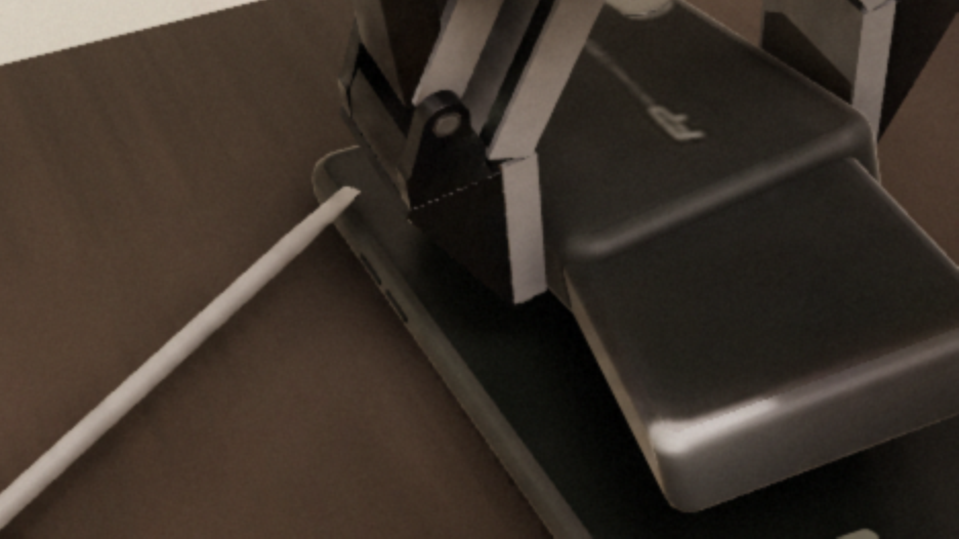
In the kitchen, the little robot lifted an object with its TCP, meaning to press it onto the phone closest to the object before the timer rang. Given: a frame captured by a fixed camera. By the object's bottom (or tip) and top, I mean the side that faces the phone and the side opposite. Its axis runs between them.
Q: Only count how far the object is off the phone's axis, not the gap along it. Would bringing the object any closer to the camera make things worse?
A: Yes

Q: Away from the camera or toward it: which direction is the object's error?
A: Toward the camera.

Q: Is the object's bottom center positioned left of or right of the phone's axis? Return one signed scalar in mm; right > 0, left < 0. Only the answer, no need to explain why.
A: 9.0

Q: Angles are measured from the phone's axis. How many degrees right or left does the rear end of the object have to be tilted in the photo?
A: 10° right.

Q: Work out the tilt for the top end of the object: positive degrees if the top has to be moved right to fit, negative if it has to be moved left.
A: +10°

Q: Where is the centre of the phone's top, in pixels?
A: (627, 304)

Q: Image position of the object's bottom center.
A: (681, 229)

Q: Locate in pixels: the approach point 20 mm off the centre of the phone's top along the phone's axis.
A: (627, 214)

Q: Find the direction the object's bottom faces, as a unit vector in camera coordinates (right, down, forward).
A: [0.29, 0.84, 0.45]

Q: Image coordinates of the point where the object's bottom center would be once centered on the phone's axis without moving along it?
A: (627, 218)

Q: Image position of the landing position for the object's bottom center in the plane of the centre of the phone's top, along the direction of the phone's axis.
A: (679, 316)
